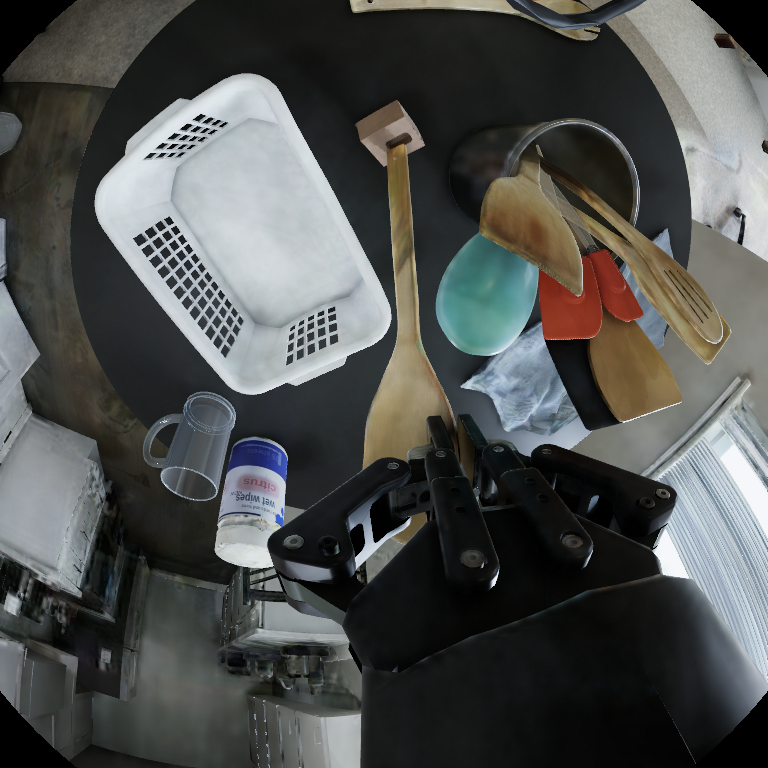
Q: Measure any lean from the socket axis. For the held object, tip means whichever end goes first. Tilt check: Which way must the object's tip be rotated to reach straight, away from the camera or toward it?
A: The tip must be rotated 3° toward the camera.

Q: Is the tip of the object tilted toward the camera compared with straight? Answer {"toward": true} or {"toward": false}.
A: {"toward": false}

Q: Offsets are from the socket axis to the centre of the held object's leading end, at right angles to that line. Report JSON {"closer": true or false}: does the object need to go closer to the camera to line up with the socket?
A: {"closer": true}

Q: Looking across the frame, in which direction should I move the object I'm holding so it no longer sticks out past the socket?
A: To the right.

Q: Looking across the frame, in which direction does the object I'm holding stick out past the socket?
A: To the left.

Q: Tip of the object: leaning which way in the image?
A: Right
